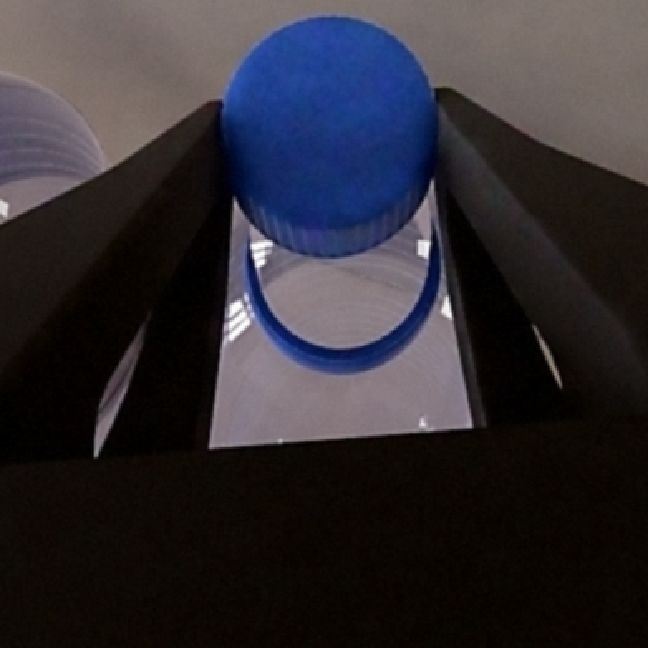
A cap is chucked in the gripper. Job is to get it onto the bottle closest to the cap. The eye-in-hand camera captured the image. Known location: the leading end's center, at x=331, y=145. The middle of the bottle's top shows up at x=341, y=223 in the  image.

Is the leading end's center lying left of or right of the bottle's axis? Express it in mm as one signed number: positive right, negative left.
-0.6

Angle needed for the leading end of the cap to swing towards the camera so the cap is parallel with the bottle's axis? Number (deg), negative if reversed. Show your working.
If it were straight, the cap would be seen about 26° from end-on
It's seen about 19° from end-on
Its top leans 26 - 19 = 7° towards the camera, so its leading end points away from the camera
So: +7

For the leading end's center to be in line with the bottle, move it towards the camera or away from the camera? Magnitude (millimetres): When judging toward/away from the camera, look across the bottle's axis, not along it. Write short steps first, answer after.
Leading end at x=331, y=145, bottle at x=341, y=223
Gap along the axis ≈ 8.2 mm
Pushed straight on, it lands at x=333, y=171
Its miss has a component of 52.4 px away from the camera
Scale that way ≈ 6.9 px/mm
Offset = 52.4 / 6.9 = 7.6 mm
So: towards, 7.6 mm

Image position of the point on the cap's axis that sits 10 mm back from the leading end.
x=329, y=119

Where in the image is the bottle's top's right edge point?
x=431, y=214

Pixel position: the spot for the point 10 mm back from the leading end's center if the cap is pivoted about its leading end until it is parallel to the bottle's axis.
x=329, y=110
